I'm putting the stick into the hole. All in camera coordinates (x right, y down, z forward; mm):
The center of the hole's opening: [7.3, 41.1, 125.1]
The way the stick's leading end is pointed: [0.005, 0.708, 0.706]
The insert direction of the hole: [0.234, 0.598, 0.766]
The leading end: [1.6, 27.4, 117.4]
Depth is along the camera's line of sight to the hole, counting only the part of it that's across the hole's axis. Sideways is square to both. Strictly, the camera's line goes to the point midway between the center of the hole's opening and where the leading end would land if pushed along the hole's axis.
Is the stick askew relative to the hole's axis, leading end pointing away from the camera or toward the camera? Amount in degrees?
toward, 1°
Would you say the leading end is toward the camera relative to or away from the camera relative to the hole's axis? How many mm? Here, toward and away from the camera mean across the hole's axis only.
away, 6.5 mm
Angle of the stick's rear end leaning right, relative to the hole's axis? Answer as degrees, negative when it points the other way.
+15
